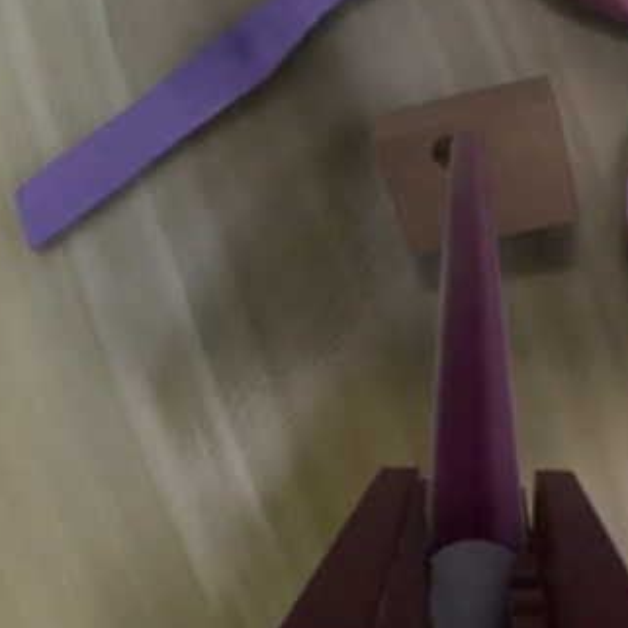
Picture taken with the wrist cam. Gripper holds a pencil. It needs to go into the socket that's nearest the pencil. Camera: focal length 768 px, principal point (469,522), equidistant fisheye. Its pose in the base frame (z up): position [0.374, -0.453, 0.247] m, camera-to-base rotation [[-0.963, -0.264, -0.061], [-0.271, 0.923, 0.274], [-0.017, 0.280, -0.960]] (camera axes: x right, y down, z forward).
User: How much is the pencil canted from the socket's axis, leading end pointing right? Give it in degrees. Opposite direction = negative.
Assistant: 1
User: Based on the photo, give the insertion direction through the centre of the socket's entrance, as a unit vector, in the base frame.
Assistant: [0.18, -0.52, -0.84]
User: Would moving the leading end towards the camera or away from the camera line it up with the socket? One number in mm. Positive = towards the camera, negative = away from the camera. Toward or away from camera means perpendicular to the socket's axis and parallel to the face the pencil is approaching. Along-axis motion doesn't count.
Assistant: -8
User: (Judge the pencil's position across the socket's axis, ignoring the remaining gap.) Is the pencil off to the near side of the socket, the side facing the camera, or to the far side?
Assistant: near
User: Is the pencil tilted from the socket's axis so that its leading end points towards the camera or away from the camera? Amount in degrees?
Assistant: 9° away
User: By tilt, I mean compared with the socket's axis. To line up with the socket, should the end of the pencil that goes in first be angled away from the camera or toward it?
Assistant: toward
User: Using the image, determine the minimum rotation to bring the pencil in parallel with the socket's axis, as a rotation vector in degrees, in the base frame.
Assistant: [-8, -3, 0]
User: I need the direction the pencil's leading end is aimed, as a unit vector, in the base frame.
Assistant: [0.13, -0.39, -0.91]
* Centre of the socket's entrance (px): (450,151)
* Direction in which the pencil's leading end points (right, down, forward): [-0.01, -0.65, 0.76]
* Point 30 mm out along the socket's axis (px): (450,199)
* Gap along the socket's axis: 14 mm
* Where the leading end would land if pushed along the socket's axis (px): (467,125)
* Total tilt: 9°
